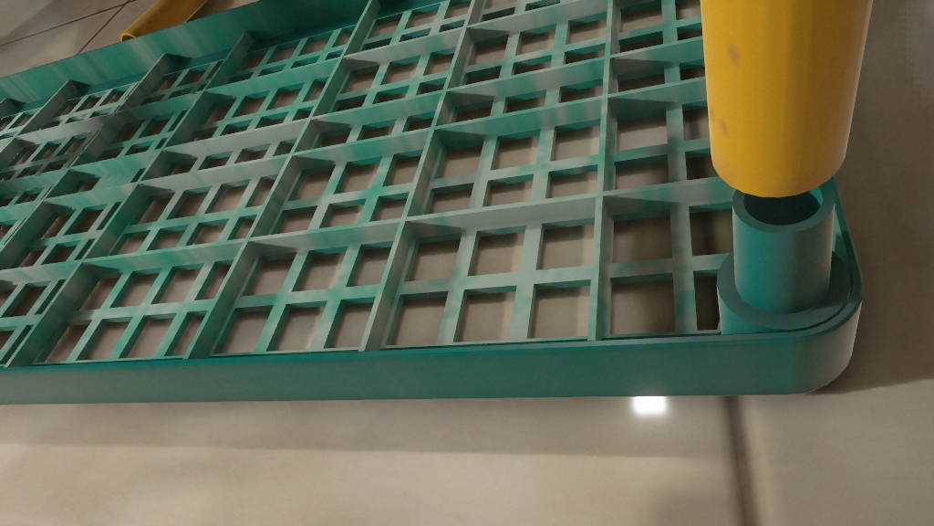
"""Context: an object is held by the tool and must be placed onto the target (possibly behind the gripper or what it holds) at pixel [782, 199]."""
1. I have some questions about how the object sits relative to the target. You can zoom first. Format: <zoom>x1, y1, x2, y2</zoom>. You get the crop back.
<zoom>594, 0, 934, 340</zoom>
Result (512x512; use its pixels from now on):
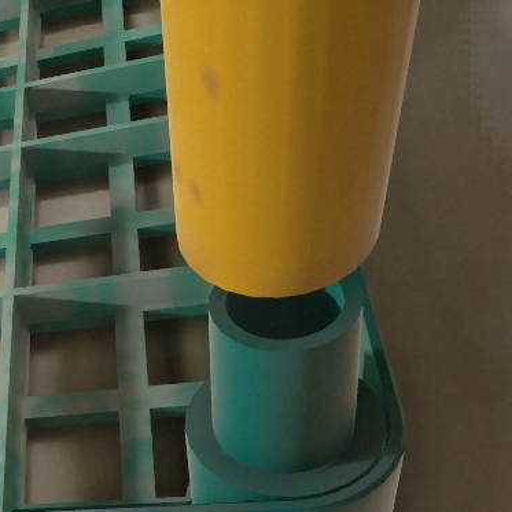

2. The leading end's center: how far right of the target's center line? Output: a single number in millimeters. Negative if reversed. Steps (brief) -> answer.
Leading end at x=274, y=224, target at x=283, y=300
Gap along the axis ≈ 9.4 mm
Pushed straight on, it lands at x=274, y=287
Its miss has a component of 9.8 px left
Scale that way ≈ 9.85 px/mm
Offset = 9.8 / 9.85 = 1.0 mm
=> -1.0

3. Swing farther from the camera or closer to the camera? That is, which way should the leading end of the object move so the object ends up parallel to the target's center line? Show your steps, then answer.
If it were straight, the object would be seen about 49° from end-on
It's seen about 41° from end-on
Its rear end leans 49 - 41 = 8° closer to the camera, so its leading end points farther from the camera
=> Closer

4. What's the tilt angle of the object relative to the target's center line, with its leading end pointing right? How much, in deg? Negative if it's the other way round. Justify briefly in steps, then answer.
Leading end at x=274, y=224
20 mm back along its center line: x=281, y=77
If it were straight, that would be at x=275, y=59
The difference has a component of 6.5 px right
At about 12.23 px/mm, that's 6.5 / 12.23 = 0.5 mm
Its rear end leans asin(0.5 / 20) = 1° that way, so its leading end points left
=> -1

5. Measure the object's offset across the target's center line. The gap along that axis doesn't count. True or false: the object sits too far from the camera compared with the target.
True

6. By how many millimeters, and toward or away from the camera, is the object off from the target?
2.1 mm away from the camera.

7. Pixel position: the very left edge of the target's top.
x=207, y=302

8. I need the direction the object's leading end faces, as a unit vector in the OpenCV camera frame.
[0.34, 0.53, 0.77]

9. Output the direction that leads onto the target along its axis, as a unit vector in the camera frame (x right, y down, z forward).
[0.33, 0.64, 0.69]
